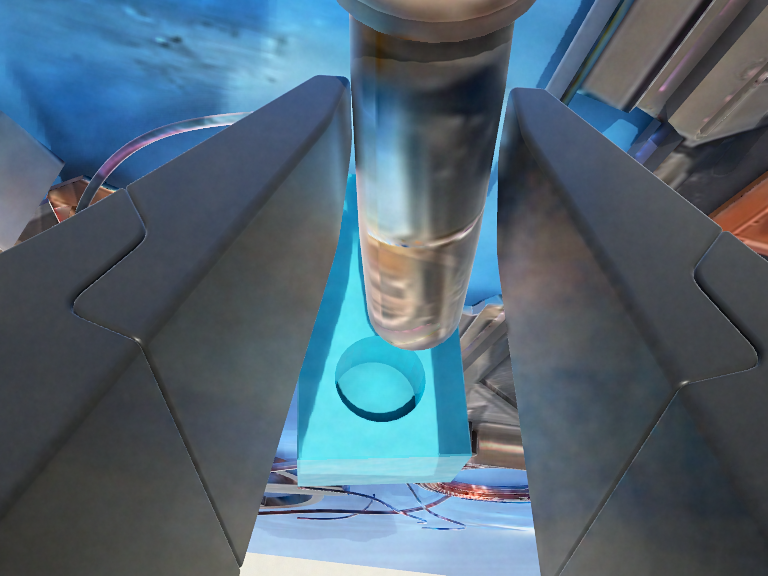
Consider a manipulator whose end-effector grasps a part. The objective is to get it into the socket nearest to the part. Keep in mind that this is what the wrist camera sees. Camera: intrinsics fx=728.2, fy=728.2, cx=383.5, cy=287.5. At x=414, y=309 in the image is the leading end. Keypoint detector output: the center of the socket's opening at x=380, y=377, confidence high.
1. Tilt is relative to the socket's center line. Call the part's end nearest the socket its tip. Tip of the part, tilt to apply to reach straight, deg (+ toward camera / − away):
4°

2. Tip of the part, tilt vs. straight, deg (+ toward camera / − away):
-4°

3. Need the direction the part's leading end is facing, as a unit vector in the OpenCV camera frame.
[0.01, 0.42, 0.91]

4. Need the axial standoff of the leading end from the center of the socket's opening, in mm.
29.9

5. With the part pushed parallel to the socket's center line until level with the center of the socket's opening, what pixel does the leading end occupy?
x=396, y=367

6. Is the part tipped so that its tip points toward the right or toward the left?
Its tip points toward the right.

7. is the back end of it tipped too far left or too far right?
left

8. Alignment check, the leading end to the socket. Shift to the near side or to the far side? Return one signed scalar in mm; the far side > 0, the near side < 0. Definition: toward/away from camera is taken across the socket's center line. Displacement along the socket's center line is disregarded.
-3.3

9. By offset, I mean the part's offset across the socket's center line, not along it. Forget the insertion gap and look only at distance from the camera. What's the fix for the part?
Move it toward the camera.

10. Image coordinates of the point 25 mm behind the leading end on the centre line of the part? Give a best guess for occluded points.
x=418, y=245

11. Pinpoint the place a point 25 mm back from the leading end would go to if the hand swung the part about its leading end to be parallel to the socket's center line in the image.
x=436, y=239
